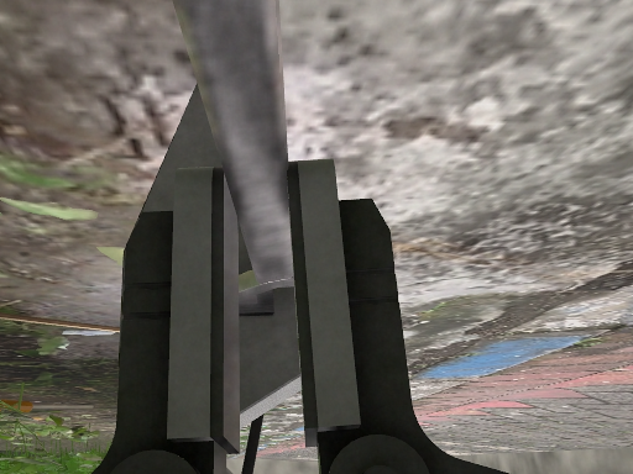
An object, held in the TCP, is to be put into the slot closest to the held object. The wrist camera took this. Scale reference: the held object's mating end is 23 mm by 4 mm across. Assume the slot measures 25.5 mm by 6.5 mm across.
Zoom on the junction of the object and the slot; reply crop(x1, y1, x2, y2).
crop(110, 70, 490, 450)
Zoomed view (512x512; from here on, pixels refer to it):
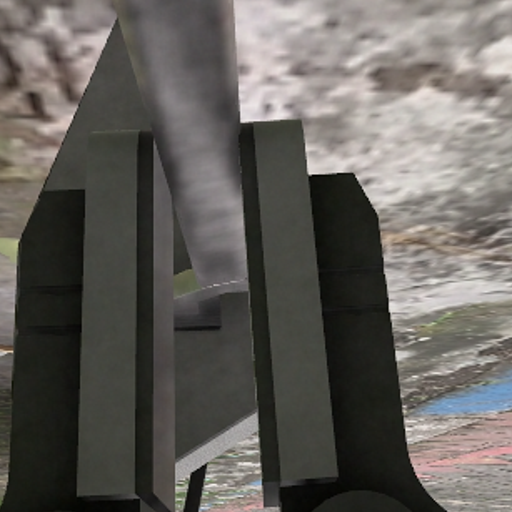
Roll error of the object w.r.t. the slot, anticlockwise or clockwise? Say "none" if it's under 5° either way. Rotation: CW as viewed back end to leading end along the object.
anticlockwise
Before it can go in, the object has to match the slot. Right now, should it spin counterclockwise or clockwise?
clockwise
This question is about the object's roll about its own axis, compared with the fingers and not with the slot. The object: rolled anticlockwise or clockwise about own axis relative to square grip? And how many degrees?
anticlockwise, 8°
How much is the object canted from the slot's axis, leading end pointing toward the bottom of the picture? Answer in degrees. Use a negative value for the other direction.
-2
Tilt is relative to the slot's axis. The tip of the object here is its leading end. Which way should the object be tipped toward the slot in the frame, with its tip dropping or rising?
dropping
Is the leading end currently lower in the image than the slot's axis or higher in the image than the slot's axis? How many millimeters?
higher, 2.7 mm
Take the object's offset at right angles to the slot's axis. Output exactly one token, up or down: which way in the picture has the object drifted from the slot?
up
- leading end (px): [226, 298]
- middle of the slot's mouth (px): [152, 314]
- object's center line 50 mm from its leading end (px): [214, 225]
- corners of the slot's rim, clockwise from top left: [83, 299], [220, 295], [221, 329], [82, 334]
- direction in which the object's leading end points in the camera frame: [-0.02, 0.27, 0.96]
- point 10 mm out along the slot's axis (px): [146, 303]
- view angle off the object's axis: 12°
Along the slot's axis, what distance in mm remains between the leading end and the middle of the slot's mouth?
Unclear when looking along the axis: about 0 to 8 mm. A side view would settle it.
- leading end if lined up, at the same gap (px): [151, 312]
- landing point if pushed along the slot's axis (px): [227, 301]
